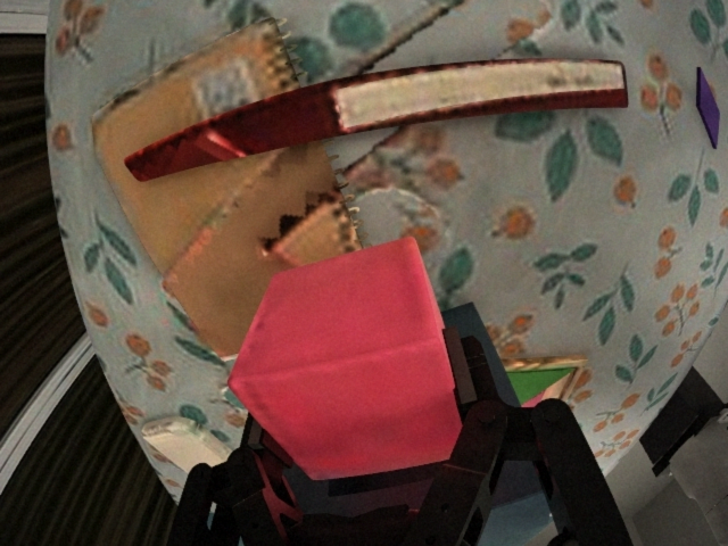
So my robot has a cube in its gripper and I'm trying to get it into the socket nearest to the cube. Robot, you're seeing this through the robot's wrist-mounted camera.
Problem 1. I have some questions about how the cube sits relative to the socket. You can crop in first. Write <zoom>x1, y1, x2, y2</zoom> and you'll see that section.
<zoom>250, 126, 670, 546</zoom>
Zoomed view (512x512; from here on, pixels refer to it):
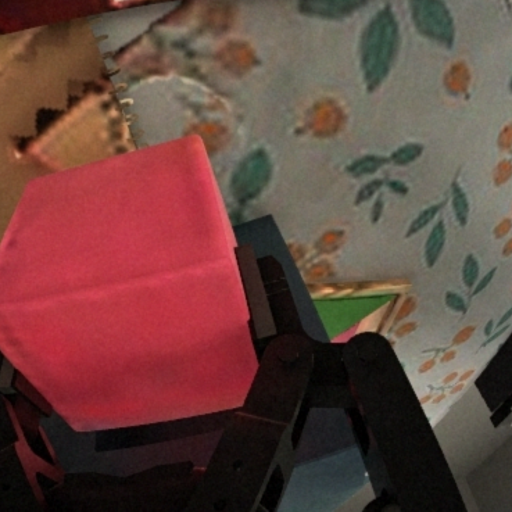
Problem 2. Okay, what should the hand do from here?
Shift the cube 4 mm left and 11 mm away from the camera. Then guide it straight in.
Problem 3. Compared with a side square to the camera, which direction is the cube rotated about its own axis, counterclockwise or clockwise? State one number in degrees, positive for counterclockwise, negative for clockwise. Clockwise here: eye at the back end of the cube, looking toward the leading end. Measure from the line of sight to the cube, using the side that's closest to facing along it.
-17
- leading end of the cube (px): (168, 343)
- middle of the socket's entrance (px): (172, 371)
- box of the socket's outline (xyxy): [94, 296, 268, 452]
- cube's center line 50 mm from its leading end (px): (127, 252)
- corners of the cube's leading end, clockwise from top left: (92, 299), (242, 263), (277, 398), (76, 433)
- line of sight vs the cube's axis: 40°
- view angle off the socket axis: 39°
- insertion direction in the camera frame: [0.34, 0.83, 0.44]
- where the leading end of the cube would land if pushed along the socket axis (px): (189, 383)
